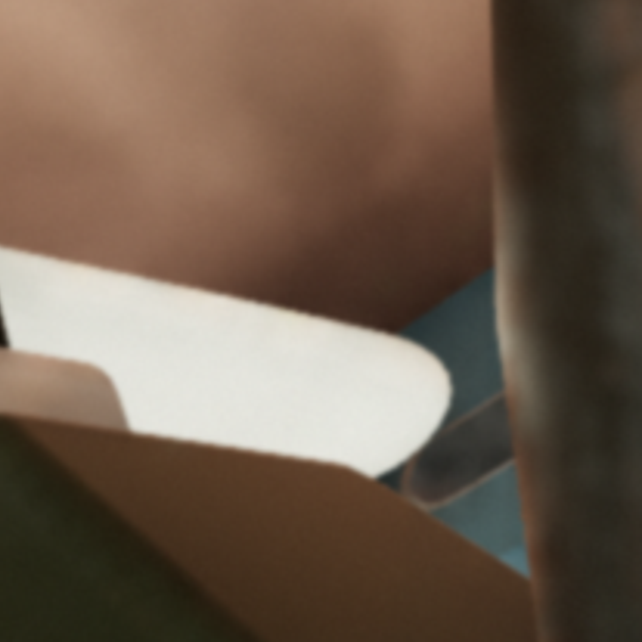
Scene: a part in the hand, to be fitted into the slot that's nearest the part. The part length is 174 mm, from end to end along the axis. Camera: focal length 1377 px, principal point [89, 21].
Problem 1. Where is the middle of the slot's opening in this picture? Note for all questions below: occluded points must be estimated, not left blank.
[495, 433]
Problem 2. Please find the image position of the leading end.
[418, 434]
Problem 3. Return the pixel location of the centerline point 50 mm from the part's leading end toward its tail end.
[47, 332]
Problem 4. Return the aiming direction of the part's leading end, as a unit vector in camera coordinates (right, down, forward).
[0.83, 0.33, 0.45]
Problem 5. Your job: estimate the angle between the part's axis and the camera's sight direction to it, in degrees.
46 deg
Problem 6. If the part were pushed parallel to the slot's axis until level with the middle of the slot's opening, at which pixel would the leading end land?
[464, 469]
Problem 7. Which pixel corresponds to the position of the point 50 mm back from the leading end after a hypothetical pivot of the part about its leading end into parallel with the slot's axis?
[93, 192]
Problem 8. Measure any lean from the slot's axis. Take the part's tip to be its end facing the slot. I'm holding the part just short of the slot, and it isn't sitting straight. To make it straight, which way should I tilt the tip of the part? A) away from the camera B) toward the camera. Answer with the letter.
B
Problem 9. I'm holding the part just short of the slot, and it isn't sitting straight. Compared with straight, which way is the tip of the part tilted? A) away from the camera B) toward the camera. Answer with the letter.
A
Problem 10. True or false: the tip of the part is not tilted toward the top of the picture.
False
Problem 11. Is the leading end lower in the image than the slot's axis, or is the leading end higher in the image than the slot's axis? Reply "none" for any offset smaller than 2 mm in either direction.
lower
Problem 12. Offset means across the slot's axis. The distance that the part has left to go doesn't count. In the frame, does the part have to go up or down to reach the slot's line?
It has to go up in the frame.
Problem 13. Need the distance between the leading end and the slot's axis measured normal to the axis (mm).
5.5 mm
